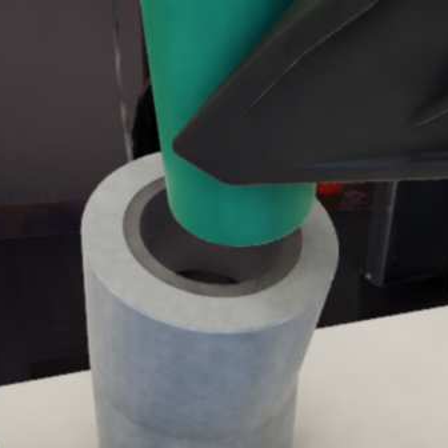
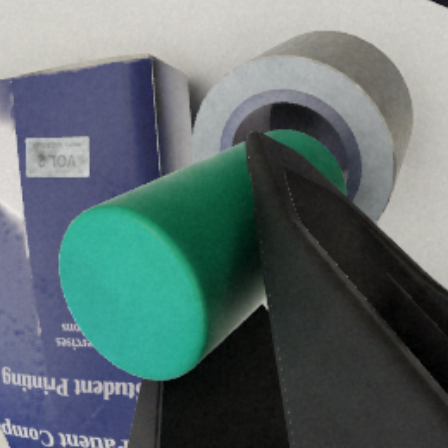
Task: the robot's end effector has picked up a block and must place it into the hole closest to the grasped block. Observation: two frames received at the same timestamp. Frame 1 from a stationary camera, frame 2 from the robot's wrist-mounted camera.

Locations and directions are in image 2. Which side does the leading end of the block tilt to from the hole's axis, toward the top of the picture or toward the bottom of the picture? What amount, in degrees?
down, 6°

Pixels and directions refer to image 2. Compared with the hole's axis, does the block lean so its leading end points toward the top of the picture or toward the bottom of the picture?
down

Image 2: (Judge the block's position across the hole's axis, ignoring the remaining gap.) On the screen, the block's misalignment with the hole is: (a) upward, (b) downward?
(b) downward

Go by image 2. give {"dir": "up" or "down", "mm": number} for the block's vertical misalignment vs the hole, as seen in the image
{"dir": "down", "mm": 2.8}
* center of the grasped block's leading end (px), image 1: (242, 197)
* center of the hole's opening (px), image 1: (214, 228)
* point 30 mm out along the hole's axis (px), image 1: (232, 107)
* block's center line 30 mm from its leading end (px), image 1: (236, 58)
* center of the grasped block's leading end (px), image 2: (290, 189)
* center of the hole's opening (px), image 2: (288, 162)
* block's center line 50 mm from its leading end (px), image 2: (163, 269)
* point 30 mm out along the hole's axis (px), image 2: (244, 213)
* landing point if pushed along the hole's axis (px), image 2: (301, 174)
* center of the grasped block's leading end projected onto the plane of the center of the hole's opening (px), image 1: (235, 231)

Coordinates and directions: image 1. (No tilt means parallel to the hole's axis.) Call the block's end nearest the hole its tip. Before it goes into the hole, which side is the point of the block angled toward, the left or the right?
It's angled toward the right.
